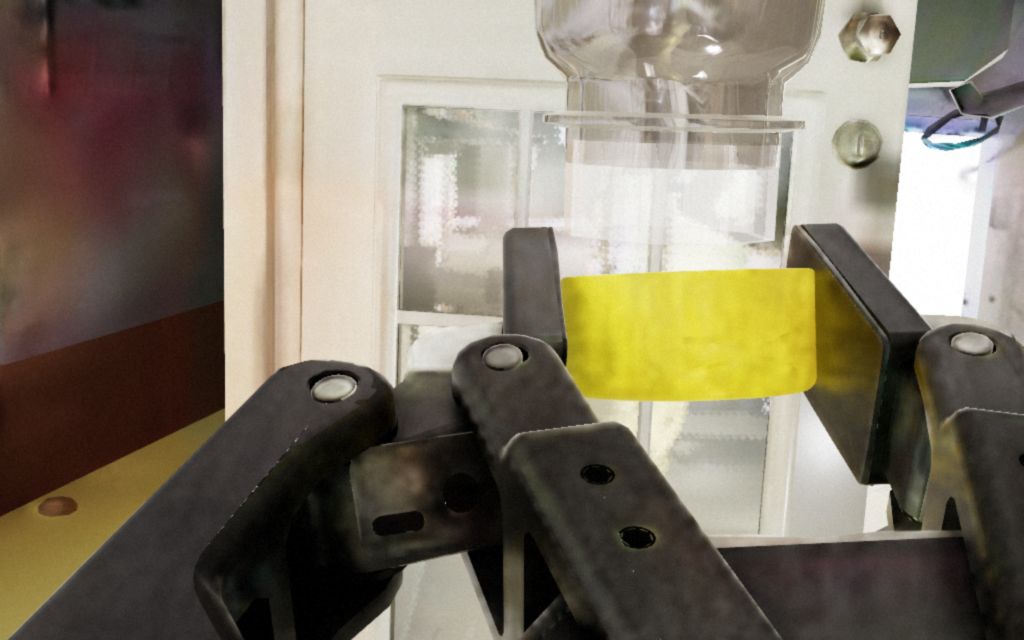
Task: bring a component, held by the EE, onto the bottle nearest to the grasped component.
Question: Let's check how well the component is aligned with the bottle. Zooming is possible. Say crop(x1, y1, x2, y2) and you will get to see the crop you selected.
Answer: crop(420, 20, 880, 480)
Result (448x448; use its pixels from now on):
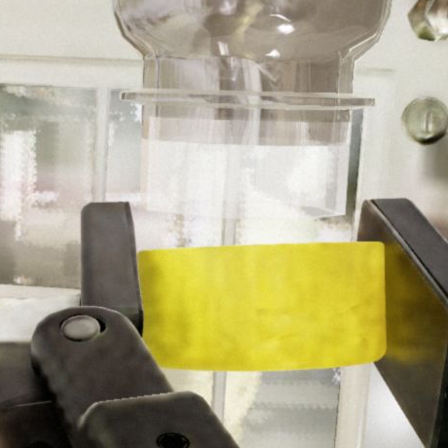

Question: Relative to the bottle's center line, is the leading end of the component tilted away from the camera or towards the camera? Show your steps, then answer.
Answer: Leading end at [258, 246]
10 mm back along its center line: [260, 317]
If it were straight, that would be at [254, 316]
The difference has a component of 1.9 px towards the camera
At about 1.32 px/mm, that's 1.9 / 1.32 = 1.4 mm
Its tail end leans asin(1.4 / 10) = 8° that way, so its leading end points away from the camera
So: Away

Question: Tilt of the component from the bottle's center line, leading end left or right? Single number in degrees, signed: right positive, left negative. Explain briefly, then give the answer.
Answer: Leading end at [258, 246]
10 mm back along its center line: [260, 317]
If it were straight, that would be at [254, 316]
The difference has a component of 6.7 px right
At about 7.12 px/mm, that's 6.7 / 7.12 = 0.9 mm
Its tail end leans asin(0.9 / 10) = 5° that way, so its leading end points left
So: -5

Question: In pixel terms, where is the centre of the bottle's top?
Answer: [239, 209]

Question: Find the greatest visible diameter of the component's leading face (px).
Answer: 247

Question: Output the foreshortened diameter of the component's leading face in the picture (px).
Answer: 6

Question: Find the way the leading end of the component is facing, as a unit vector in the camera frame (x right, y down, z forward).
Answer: [-0.03, -1.00, -0.02]

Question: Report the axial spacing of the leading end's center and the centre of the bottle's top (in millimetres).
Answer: 5.1

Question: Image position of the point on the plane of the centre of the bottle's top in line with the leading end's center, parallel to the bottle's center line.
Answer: [260, 210]
